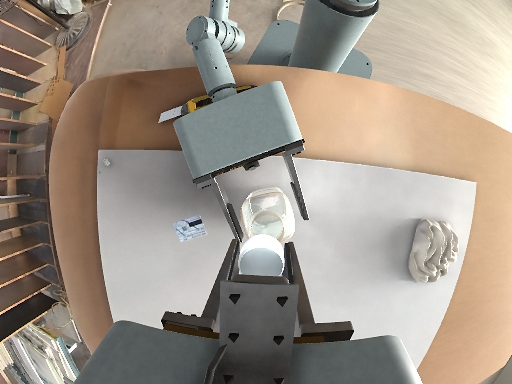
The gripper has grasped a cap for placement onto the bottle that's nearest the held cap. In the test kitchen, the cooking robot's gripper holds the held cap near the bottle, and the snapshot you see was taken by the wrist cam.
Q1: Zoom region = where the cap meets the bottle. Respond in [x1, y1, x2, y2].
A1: [200, 180, 310, 290]
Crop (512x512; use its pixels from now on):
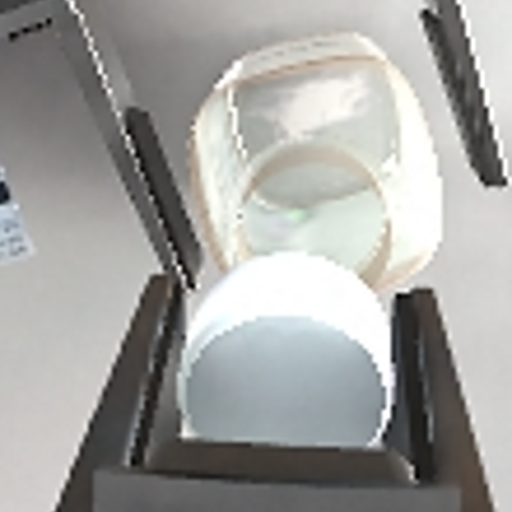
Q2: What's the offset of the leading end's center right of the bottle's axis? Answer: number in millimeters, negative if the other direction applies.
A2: -4.6
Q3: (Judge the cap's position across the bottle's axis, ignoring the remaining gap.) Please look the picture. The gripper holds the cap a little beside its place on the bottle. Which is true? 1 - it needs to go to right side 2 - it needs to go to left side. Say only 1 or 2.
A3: 1
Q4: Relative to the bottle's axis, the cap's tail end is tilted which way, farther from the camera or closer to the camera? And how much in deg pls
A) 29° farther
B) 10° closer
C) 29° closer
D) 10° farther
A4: D
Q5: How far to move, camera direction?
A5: 13.0 mm toward the camera.
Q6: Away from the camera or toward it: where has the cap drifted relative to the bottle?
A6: Away from it
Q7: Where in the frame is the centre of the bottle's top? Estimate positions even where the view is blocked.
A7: [314, 240]
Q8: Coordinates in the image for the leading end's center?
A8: [289, 342]
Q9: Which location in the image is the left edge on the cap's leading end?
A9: [189, 339]
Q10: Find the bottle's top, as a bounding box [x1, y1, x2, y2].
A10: [235, 163, 392, 314]
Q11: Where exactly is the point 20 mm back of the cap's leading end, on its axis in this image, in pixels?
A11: [285, 400]
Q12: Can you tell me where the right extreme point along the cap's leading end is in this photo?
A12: [388, 344]
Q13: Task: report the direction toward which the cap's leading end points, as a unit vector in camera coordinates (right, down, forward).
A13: [0.06, -0.25, 0.97]
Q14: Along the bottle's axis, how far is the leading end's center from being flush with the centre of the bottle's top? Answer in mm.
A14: Hard to tell from nearly end-on: about 22 to 45 mm. A side view would settle it.
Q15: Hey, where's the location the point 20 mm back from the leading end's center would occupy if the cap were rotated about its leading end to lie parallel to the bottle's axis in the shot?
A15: [286, 383]
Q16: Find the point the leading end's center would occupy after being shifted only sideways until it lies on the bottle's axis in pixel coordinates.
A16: [314, 277]
